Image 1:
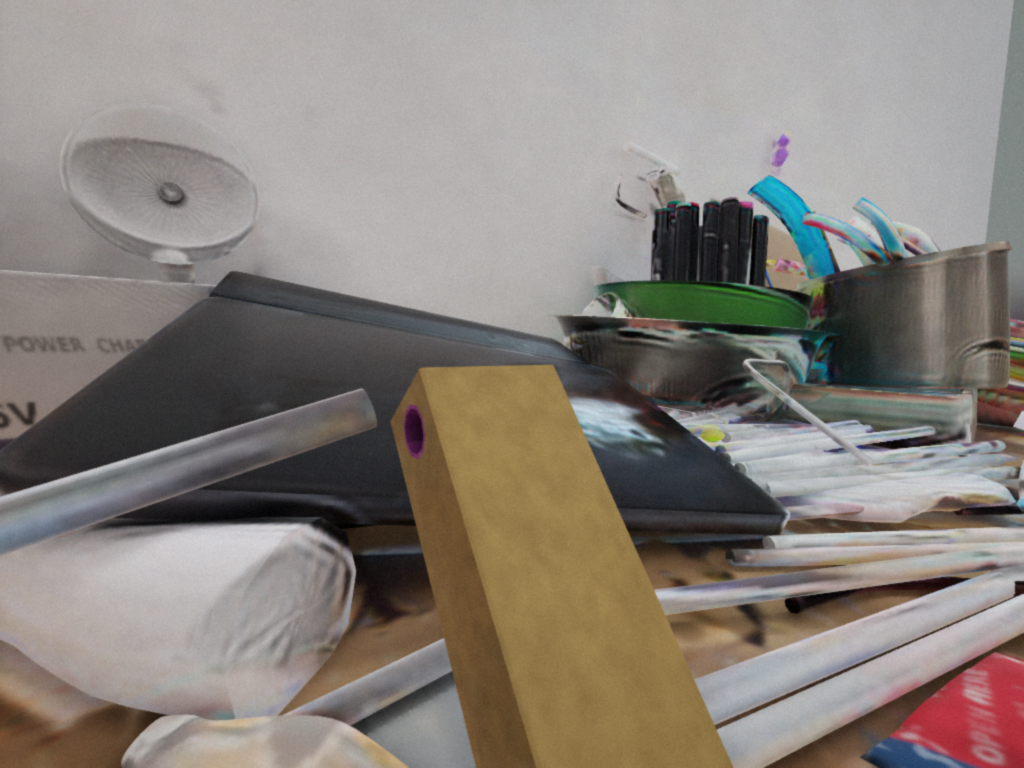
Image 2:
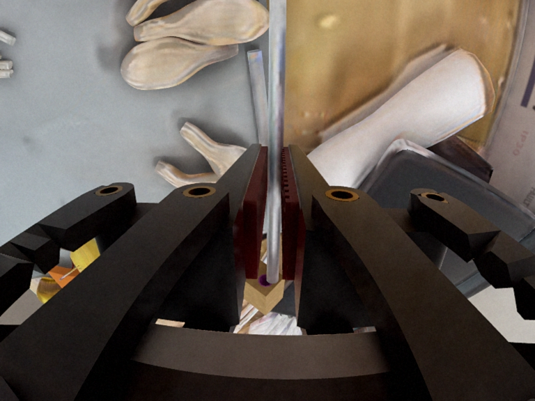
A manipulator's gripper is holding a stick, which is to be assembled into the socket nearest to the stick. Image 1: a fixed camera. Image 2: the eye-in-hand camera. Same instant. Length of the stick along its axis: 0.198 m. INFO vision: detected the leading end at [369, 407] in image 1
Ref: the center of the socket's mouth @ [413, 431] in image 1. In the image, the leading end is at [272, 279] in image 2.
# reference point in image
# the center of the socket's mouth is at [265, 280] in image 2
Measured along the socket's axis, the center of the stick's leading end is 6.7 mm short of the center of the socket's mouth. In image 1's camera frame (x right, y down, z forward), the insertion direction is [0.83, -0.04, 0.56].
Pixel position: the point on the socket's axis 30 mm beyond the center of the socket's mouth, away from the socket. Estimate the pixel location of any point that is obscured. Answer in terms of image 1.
[208, 452]
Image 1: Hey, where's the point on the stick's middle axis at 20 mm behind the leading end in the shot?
[240, 449]
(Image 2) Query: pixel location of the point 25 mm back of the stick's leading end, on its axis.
[273, 245]
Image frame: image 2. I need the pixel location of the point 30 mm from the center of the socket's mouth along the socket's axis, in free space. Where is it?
[265, 251]
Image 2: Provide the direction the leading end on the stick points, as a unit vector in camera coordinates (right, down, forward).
[-0.01, 0.89, 0.45]
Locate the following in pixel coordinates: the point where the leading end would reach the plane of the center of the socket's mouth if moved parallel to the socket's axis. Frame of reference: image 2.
[272, 285]
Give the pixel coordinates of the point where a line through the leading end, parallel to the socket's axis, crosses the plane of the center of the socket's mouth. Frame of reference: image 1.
[407, 404]
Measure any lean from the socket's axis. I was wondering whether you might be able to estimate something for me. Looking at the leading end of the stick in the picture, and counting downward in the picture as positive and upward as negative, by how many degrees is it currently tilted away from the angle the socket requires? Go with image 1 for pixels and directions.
-14°
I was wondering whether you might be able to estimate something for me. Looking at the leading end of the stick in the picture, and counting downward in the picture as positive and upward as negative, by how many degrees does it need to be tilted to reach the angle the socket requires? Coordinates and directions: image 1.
+14°
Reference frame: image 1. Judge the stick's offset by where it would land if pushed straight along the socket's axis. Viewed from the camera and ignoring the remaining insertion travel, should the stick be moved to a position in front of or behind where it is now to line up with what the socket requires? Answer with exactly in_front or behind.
in_front
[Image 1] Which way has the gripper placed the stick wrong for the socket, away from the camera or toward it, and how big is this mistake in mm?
Away from the camera, 2.2 mm.
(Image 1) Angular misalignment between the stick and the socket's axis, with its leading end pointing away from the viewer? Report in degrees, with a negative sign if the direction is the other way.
-6
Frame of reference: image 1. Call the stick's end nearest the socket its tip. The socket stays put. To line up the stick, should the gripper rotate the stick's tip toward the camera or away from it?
Rotate the tip 6° away from the camera.
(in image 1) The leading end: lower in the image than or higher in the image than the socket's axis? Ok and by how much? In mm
4.8 mm higher
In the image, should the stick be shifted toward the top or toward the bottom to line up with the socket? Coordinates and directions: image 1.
Toward the bottom
